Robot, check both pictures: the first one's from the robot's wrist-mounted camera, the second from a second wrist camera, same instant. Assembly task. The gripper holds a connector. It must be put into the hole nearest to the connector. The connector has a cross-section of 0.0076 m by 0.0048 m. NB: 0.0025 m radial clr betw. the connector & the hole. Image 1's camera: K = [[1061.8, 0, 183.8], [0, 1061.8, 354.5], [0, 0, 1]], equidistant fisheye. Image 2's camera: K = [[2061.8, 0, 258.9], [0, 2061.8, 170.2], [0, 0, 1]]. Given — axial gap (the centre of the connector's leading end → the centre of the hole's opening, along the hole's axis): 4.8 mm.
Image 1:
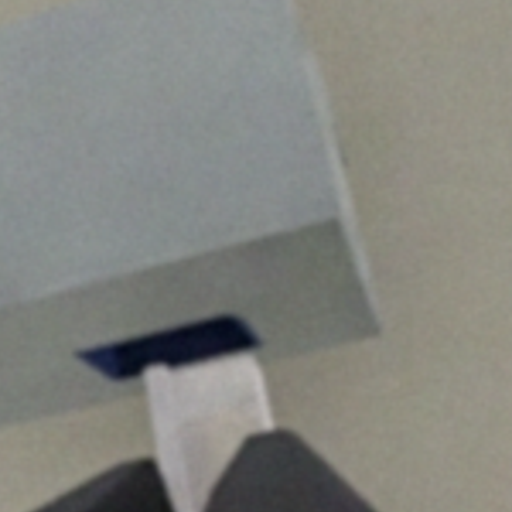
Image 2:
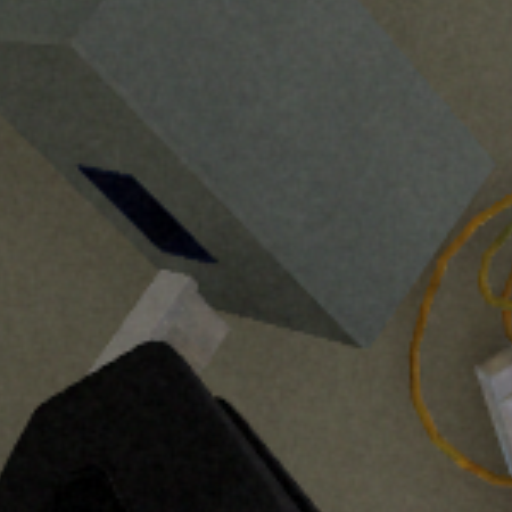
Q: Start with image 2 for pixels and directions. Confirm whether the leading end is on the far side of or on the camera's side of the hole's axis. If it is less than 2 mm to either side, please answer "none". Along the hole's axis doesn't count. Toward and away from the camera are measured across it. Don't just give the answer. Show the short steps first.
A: Image 2: leading end at x=200, y=295, hole at x=147, y=215
Image 1: leading end at x=202, y=365, hole at x=171, y=349
Let g be the gap along the axis, d the offset away from image 2's camera, and s the offset to the right in image 2
s ≈ 8.4 mm
In image 2 it looks 3.1 mm out along the axis: 0.97 g + 0.26 d - 0.01 s = 3.1
In image 1 it looks 2.0 mm across the axis (right is positive): 0.7 d + 0.72 s = 2.0
Solving: g = 4.8 mm, d = -5.8 mm
Answer: Camera's side
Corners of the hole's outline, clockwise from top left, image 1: x=79, y=352, x=231, y=313, x=257, y=346, x=119, y=380
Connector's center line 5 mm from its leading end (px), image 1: x=215, y=431
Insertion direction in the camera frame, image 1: [-0.17, -0.94, 0.30]
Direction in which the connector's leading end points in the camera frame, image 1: [-0.17, -0.93, 0.32]
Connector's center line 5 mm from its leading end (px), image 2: x=169, y=339
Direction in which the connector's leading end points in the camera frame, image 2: [0.54, -0.78, 0.32]
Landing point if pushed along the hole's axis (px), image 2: x=229, y=255
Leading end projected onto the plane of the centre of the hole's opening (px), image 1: x=190, y=303
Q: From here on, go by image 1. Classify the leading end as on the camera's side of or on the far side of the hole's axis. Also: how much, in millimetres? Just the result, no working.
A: Camera's side, 10.0 mm
